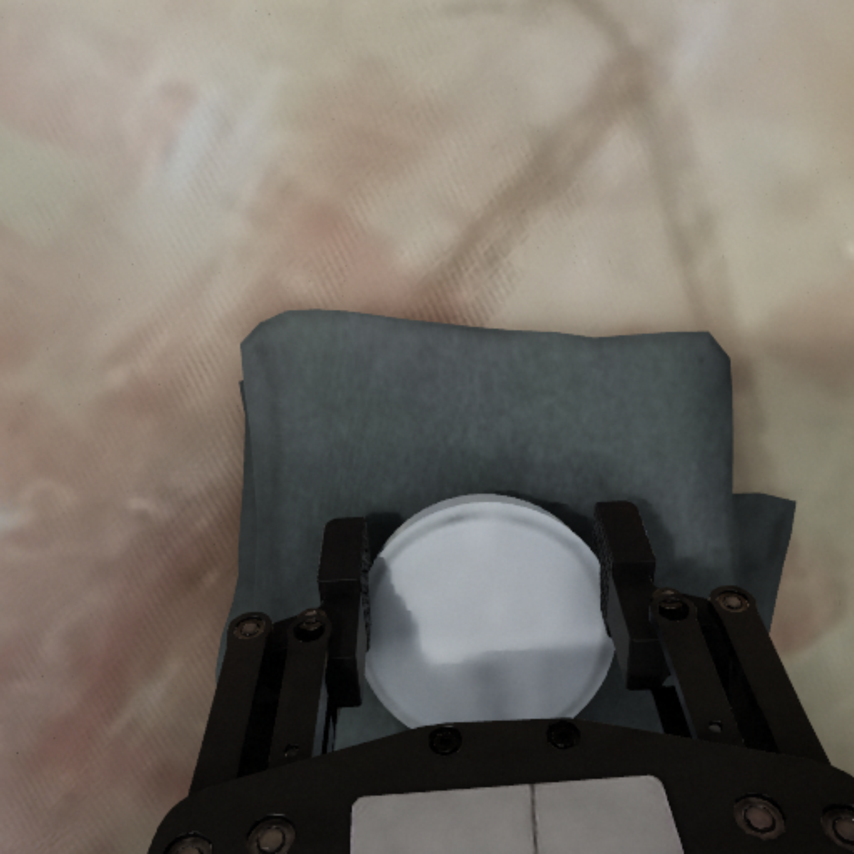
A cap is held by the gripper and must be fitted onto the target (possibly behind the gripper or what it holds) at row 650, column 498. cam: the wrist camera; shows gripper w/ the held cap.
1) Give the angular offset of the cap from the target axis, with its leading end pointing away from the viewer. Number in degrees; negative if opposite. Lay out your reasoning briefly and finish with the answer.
Leading end at (482, 609)
10 mm back along its center line: (486, 629)
If it were straight, that would be at (485, 632)
The difference has a component of 2.8 px toward the viewer
At about 4.68 px/mm, that's 2.8 / 4.68 = 0.6 mm
Its back end leans asin(0.6 / 10) = 3° that way, so its leading end points away from the viewer
Answer: +3
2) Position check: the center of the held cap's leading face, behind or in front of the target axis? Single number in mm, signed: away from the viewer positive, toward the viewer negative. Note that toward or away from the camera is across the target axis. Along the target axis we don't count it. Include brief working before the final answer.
Leading end at (482, 609), target at (498, 650)
Gap along the axis ≈ 9.5 mm
Pushed straight on, it lands at (479, 590)
Its miss has a component of 62.7 px toward the viewer
Scale that way ≈ 4.17 px/mm
Offset = 62.7 / 4.17 = 15.0 mm
Answer: -15.0
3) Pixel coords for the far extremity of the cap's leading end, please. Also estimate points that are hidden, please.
(499, 718)
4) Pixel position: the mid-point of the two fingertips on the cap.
(482, 558)
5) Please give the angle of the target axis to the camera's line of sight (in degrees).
29 degrees
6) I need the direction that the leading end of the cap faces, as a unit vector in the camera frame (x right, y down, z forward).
[0.00, -0.18, 0.98]
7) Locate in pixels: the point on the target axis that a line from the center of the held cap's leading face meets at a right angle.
(501, 673)
